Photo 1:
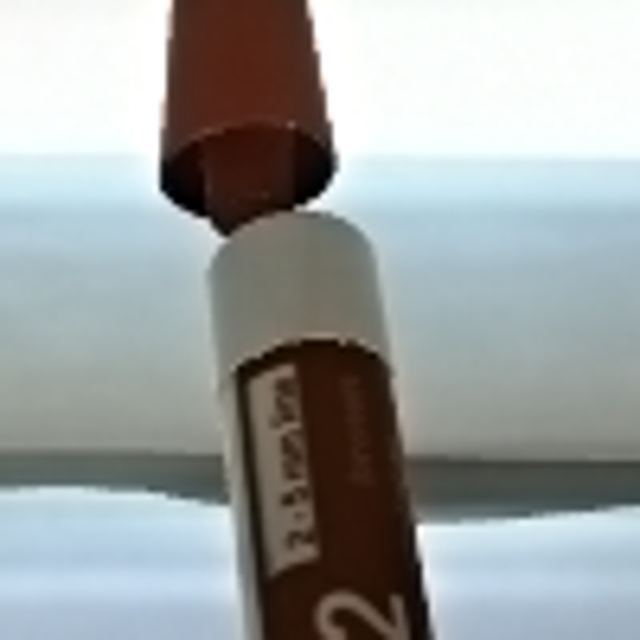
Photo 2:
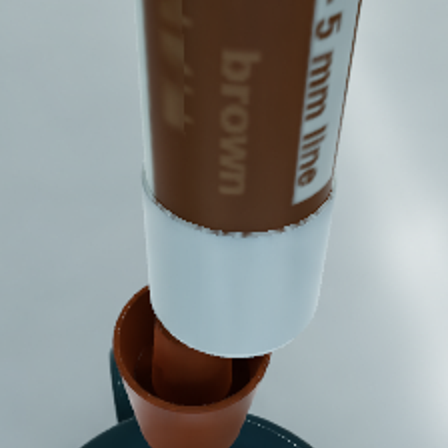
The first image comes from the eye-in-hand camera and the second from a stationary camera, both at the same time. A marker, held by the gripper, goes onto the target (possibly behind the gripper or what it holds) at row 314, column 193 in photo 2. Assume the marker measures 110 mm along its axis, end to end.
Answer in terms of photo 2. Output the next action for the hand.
Tilt the marker's tail end 11 degrees toward the camera, pivoting on its leading end. Move the marker 4.3 mm left. Then push it straight on.
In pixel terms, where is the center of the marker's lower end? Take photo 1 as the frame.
[289, 265]
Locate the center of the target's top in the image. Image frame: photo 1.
[249, 219]
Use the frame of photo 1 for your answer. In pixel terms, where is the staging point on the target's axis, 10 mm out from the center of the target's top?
[254, 304]
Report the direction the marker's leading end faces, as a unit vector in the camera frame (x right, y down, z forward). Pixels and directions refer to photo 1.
[-0.01, -0.87, 0.50]
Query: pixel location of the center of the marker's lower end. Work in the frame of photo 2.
[233, 296]
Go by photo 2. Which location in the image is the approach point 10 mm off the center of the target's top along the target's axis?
[195, 263]
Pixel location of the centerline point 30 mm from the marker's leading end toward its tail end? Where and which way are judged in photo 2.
[247, 32]
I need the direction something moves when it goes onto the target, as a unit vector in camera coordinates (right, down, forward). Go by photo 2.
[-0.06, 0.53, 0.84]
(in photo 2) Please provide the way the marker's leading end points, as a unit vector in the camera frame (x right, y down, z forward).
[-0.03, 0.68, 0.73]
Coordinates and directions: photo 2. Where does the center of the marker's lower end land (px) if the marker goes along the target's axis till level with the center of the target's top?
[231, 318]
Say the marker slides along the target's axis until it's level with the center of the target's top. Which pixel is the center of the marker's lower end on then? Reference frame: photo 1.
[286, 226]
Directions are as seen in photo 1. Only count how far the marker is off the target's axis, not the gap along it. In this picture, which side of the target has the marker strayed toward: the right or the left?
It has strayed toward the right.
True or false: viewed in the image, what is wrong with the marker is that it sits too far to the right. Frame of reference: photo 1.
True
